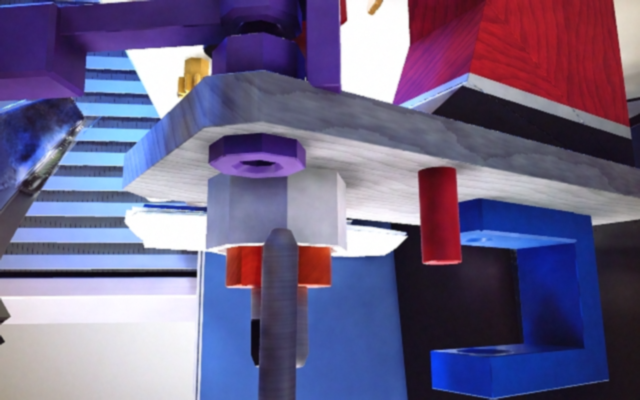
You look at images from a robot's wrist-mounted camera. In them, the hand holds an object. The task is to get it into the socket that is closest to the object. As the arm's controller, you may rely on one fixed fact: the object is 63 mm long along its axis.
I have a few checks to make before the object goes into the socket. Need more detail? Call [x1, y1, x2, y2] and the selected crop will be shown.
[140, 70, 470, 400]
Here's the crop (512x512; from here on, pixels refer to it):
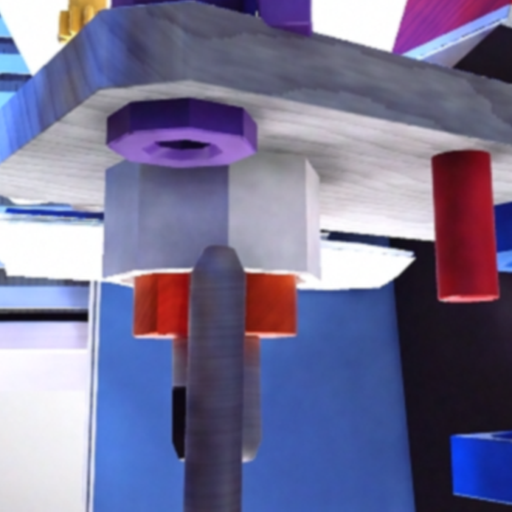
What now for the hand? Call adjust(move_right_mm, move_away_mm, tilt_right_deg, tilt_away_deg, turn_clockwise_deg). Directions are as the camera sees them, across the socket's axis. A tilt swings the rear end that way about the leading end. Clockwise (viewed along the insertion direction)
adjust(-4.8, -0.2, 1, 0, 0)
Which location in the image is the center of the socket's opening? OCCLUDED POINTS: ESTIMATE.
(182, 150)
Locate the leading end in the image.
(219, 246)
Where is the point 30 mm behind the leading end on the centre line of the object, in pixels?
(212, 494)
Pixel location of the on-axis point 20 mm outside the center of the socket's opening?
(180, 306)
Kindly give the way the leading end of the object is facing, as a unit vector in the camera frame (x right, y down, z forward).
[0.01, -0.98, 0.19]
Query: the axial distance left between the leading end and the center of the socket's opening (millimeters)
13 mm
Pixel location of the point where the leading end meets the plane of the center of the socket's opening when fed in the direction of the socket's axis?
(219, 151)
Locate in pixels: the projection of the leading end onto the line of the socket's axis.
(181, 246)
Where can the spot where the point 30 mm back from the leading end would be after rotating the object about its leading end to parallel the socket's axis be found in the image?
(217, 494)
